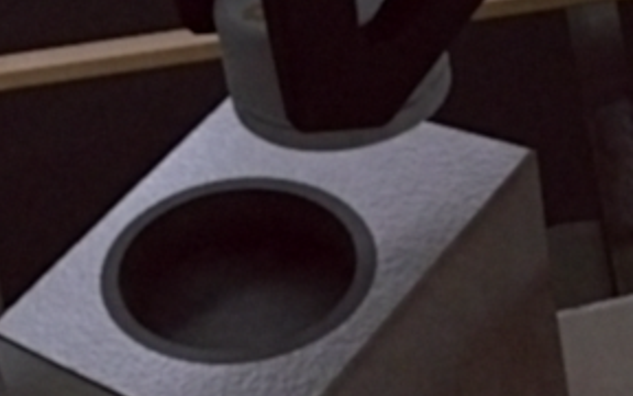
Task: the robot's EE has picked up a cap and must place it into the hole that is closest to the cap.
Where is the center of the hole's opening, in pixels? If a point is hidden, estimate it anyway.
[233, 264]

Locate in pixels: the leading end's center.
[338, 89]

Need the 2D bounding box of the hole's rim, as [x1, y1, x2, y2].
[117, 188, 357, 350]

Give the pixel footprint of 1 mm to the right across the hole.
6.6

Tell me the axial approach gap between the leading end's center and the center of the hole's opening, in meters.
0.0224 m

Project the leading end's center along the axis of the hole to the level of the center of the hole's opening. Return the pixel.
[360, 201]

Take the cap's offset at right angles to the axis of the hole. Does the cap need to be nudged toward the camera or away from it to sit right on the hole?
Toward it

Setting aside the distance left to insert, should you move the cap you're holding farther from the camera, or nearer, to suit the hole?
Nearer

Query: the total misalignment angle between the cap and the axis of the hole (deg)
1 deg
